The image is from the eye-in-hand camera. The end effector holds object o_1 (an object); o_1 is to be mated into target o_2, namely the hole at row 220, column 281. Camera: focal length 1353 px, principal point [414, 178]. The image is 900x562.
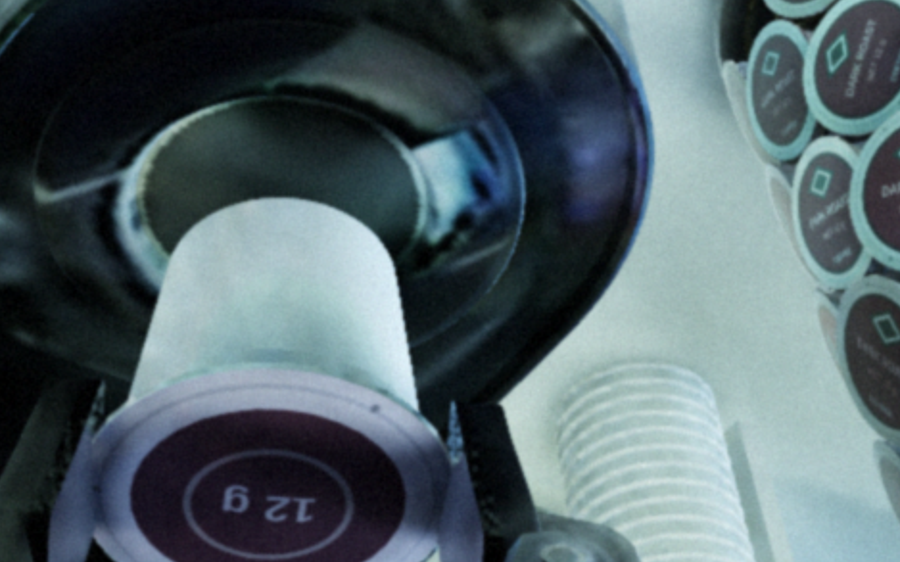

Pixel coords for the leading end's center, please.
[282, 283]

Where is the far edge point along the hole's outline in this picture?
[275, 325]

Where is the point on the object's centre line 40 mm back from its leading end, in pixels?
[271, 478]

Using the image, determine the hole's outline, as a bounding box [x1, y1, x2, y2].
[123, 98, 437, 325]

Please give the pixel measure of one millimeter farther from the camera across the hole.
4.2

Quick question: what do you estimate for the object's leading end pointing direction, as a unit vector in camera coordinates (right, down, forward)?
[-0.04, -0.61, 0.79]

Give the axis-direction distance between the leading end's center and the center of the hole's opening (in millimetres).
19 mm

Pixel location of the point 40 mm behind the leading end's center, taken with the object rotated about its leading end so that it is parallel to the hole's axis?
[271, 492]

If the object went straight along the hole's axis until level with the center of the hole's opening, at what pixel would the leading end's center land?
[286, 201]

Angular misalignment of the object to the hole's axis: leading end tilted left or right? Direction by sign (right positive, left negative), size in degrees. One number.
0

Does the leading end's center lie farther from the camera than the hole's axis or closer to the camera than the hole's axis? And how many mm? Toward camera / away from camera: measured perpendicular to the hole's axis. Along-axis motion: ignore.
Closer, 4 mm

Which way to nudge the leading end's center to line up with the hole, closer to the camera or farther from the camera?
Farther

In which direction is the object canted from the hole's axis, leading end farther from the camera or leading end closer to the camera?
Farther

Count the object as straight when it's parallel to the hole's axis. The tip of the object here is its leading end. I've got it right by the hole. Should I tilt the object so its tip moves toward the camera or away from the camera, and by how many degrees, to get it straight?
Tip toward the camera, 4°

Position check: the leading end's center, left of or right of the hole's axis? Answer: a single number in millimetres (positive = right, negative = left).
1
